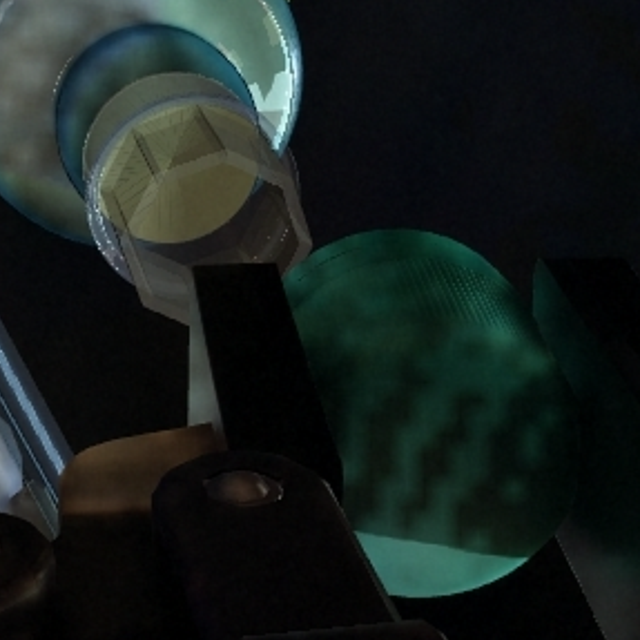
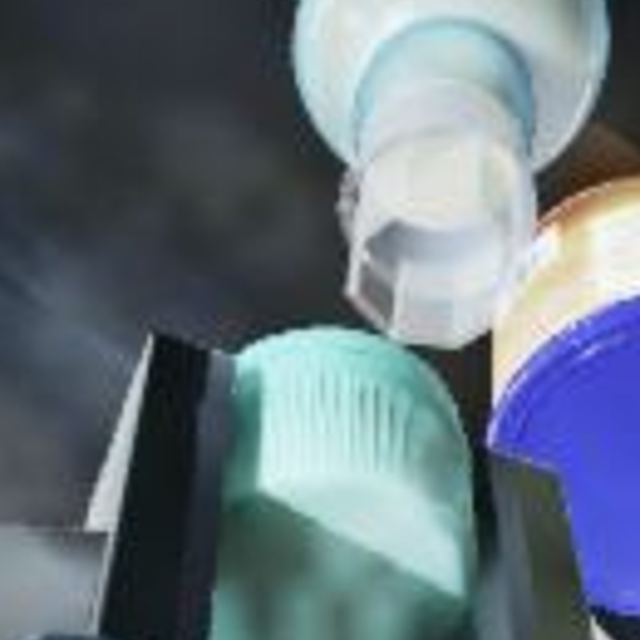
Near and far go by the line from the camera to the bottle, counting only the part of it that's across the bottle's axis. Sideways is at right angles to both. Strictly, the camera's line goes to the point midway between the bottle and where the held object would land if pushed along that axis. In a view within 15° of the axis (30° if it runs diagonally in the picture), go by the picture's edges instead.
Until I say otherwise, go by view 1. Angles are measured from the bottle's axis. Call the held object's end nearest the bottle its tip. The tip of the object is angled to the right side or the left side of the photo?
It is angled to the right side.
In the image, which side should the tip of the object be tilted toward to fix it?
Left
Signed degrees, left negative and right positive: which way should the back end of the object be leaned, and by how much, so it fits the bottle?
+5°
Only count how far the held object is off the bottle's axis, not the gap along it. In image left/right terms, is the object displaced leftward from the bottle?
No
